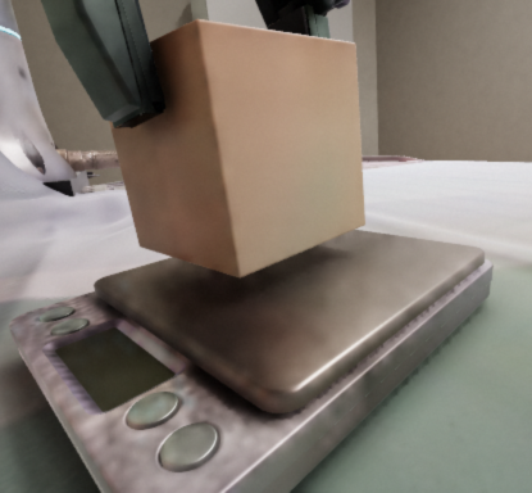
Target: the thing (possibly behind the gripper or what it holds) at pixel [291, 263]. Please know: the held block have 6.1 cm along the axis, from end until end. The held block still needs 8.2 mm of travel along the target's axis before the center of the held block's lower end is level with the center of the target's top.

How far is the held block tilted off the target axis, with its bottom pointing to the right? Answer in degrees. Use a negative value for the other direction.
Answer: 1
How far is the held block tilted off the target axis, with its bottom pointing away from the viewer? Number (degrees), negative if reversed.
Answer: 1
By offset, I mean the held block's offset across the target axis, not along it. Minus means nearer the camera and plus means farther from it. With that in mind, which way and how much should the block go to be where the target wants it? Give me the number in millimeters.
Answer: -11.9 mm
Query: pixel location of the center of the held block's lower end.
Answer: (253, 236)
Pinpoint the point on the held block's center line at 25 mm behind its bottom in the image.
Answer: (244, 167)
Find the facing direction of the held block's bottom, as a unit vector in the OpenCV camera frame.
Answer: [0.08, 0.95, 0.30]
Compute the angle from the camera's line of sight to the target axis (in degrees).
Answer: 71
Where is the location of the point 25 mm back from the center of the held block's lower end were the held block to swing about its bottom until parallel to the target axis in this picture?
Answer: (245, 167)
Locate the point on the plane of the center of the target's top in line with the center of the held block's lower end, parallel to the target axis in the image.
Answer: (256, 257)
